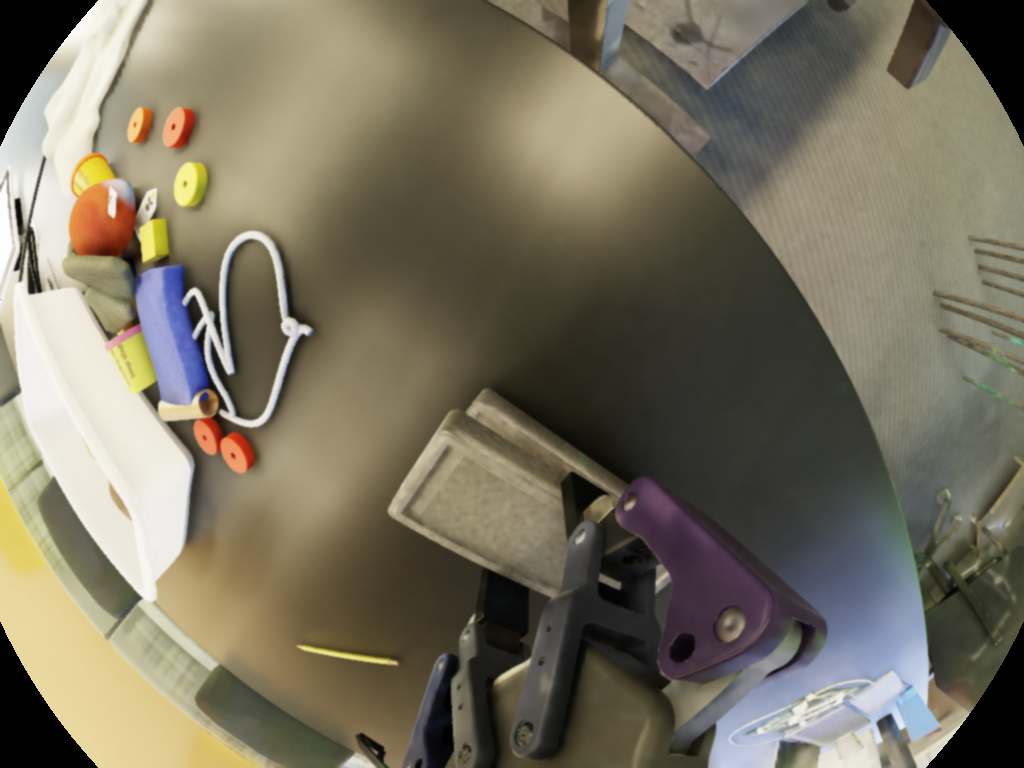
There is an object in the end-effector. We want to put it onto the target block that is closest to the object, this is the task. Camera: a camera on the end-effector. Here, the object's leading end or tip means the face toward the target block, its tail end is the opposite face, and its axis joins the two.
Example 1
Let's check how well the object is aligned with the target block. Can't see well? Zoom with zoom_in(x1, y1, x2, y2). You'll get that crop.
zoom_in(330, 220, 770, 660)
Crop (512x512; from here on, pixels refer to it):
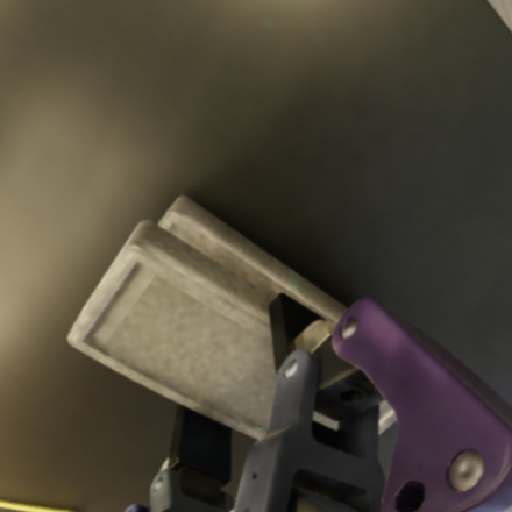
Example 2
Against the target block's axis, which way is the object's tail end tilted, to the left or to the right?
Right
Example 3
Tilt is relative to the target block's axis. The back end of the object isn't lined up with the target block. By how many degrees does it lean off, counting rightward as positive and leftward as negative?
+7°
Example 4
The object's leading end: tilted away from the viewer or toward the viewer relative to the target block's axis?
Away
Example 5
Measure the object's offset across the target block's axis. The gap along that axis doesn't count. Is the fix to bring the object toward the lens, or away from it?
Away from the lens, 9.8 mm.
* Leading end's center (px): (248, 341)
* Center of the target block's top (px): (255, 324)
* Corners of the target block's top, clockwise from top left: (169, 207), (388, 355), (322, 410), (115, 283)
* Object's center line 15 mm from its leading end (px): (250, 364)
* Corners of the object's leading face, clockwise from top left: (146, 216), (391, 363), (322, 425), (87, 304)
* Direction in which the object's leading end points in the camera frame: [0.02, -0.32, 0.95]
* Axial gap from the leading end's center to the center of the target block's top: 25.1 mm
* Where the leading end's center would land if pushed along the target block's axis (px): (253, 306)
